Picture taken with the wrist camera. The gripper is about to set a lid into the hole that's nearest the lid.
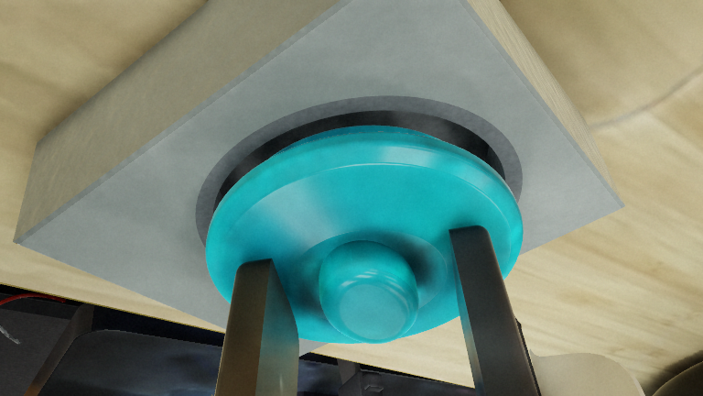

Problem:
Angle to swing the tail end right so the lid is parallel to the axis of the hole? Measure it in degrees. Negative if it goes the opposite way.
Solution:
2
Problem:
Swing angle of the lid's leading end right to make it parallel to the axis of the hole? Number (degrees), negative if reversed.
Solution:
-2
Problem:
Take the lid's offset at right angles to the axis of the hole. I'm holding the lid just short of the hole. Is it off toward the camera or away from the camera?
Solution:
It's off toward the camera.
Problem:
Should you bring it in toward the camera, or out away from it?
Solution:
Out away from it
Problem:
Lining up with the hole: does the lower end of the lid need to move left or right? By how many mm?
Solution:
right, 0.2 mm
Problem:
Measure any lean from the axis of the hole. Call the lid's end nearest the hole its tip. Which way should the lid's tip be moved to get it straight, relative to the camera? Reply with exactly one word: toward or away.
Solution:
toward
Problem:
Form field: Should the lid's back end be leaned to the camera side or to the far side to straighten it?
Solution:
The back end should be leaned 5° to the far side.
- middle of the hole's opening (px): [360, 215]
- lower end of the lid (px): [360, 218]
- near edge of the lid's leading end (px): [346, 122]
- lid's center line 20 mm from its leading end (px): [369, 305]
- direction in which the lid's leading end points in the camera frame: [-0.07, -0.73, 0.68]
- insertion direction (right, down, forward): [-0.12, -0.78, 0.61]
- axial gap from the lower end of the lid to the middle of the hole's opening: 3.3 mm
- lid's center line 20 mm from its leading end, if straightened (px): [374, 310]
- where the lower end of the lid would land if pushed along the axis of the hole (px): [358, 204]
